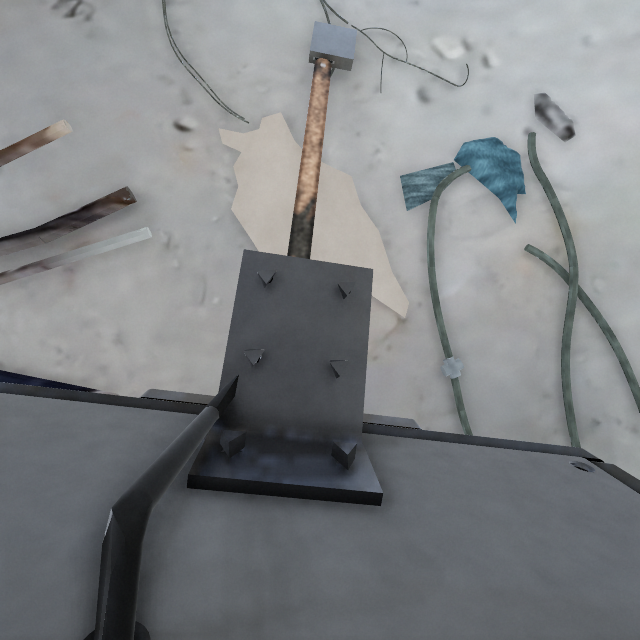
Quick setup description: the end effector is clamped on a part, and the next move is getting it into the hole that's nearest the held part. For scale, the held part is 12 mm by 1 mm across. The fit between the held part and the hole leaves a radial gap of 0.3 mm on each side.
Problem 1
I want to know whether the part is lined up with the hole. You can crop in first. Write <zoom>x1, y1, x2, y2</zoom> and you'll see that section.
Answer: <zoom>270, 30, 370, 130</zoom>
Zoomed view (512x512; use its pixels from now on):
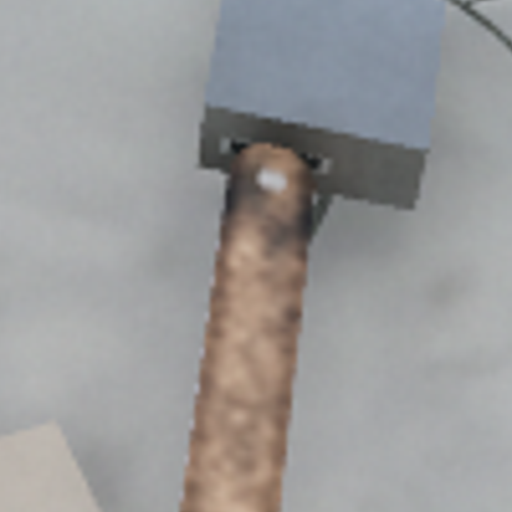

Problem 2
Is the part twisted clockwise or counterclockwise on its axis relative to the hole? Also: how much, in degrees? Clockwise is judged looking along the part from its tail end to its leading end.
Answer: Clockwise, 2°

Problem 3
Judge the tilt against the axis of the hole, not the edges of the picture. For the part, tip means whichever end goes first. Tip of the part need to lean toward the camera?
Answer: Yes

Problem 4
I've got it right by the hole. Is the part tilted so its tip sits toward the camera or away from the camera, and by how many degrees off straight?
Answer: Tip away from the camera, 7°
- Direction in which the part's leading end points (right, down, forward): [0.08, -0.90, 0.43]

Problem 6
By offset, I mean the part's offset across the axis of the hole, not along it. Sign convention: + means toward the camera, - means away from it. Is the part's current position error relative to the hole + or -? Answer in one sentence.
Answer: The error is +.

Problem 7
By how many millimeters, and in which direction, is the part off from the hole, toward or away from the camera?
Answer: 1.7 mm toward the camera
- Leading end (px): (275, 150)
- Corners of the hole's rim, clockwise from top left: (230, 140), (321, 159), (319, 170), (229, 151)
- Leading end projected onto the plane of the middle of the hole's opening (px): (276, 143)
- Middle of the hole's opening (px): (275, 155)
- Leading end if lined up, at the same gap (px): (274, 162)
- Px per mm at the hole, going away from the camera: 6.8
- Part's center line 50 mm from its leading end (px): (244, 394)
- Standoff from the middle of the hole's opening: 1.3 mm
